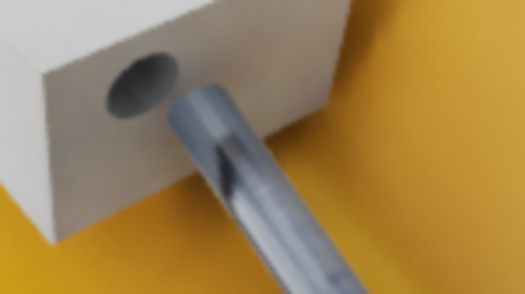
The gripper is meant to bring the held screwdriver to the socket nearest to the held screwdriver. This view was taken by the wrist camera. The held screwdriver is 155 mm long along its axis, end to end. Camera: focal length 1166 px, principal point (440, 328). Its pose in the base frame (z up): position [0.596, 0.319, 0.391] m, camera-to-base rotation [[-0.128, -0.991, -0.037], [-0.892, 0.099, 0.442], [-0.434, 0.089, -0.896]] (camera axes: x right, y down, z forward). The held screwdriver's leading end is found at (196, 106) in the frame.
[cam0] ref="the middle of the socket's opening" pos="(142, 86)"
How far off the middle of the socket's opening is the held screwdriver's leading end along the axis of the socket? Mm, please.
2.3 mm
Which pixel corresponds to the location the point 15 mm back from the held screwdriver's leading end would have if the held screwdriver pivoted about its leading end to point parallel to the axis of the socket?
(285, 205)
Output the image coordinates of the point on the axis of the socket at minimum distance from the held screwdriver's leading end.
(156, 101)
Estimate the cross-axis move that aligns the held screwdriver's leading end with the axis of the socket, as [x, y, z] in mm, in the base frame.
[0.0, 0.0, 6.5]
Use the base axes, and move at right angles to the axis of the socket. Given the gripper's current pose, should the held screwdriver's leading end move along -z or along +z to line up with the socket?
+z
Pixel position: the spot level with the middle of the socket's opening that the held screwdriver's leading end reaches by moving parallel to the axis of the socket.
(183, 92)
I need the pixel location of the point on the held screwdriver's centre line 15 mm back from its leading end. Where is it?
(274, 217)
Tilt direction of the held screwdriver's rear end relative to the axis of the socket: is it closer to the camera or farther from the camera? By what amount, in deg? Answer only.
farther, 2.5°
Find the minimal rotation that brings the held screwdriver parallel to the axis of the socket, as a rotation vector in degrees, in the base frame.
[0, 0, 7]
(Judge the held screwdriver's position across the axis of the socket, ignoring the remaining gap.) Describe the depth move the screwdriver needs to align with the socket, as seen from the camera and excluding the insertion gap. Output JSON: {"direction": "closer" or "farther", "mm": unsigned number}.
{"direction": "closer", "mm": 5.9}
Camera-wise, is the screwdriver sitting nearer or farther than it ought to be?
farther
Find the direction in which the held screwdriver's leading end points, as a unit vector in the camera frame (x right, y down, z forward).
[-0.57, -0.79, 0.21]
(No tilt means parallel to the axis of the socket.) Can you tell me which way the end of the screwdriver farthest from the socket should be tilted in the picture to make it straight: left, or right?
Right
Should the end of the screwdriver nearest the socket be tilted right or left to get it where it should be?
left
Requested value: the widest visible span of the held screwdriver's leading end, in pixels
67 px
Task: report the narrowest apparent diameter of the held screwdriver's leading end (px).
32 px
